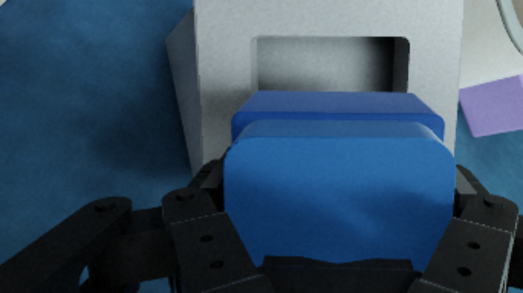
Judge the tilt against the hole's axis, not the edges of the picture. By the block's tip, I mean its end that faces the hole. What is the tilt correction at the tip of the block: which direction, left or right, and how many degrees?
Left, 3°

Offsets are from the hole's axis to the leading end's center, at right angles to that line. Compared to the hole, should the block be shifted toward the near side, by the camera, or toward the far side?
Toward the near side, 18.4 mm.

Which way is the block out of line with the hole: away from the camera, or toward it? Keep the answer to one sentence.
It is out of line away from the camera.

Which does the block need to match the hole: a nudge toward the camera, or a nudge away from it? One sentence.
It needs a nudge toward the camera.

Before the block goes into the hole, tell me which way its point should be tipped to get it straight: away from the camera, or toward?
Toward

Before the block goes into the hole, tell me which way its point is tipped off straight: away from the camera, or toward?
Away

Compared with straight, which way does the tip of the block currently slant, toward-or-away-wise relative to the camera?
Away from the camera
